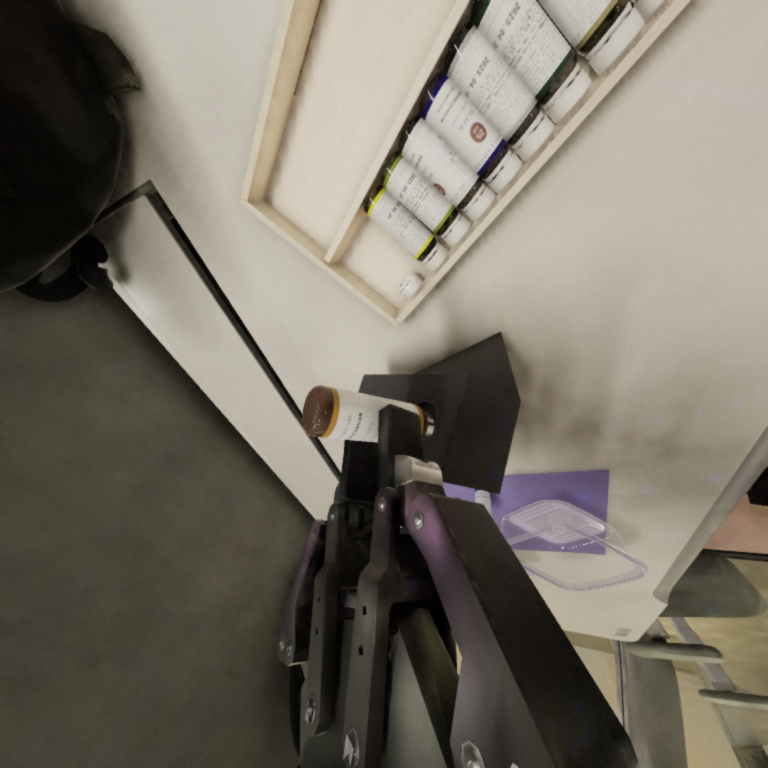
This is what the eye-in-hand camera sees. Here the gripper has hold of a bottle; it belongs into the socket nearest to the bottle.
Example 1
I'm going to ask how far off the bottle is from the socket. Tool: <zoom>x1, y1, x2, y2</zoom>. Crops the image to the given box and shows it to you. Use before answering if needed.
<zoom>300, 300, 540, 540</zoom>
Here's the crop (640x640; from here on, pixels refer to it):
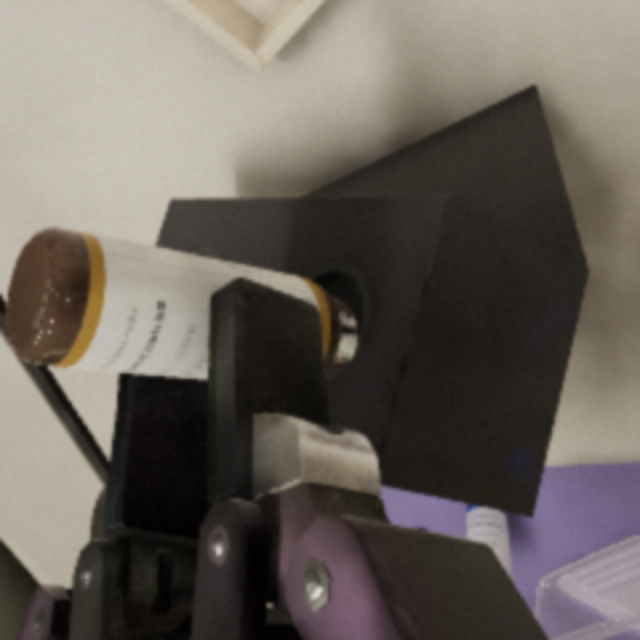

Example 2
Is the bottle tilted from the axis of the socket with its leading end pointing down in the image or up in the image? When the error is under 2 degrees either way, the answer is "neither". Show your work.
Leading end at (327, 336)
50 mm back along its center line: (139, 308)
If it were straight, that would be at (138, 271)
The difference has a component of 34.0 px down in the image
At about 5.28 px/mm, that's 34.0 / 5.28 = 6.4 mm
Its back end leans asin(6.4 / 50) = 7° that way, so its leading end points up in the image
So: up

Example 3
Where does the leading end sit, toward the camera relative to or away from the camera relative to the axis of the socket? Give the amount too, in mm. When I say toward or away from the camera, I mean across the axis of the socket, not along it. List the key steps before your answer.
Leading end at (327, 336), socket at (324, 320)
Gap along the axis ≈ 11.9 mm
Pushed straight in, it lands at (364, 348)
Its miss has a component of 46.6 px toward the camera
Scale that way ≈ 2.74 px/mm
Offset = 46.6 / 2.74 = 17.0 mm
So: toward, 17.0 mm

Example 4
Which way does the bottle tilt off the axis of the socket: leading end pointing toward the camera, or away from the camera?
away

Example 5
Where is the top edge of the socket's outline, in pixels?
(340, 270)

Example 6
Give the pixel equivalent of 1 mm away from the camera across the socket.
2.5

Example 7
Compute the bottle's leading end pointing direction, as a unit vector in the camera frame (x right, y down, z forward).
[0.79, 0.20, 0.58]

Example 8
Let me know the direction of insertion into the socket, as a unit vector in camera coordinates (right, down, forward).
[0.81, 0.33, 0.49]

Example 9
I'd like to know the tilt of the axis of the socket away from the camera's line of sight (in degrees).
50 degrees
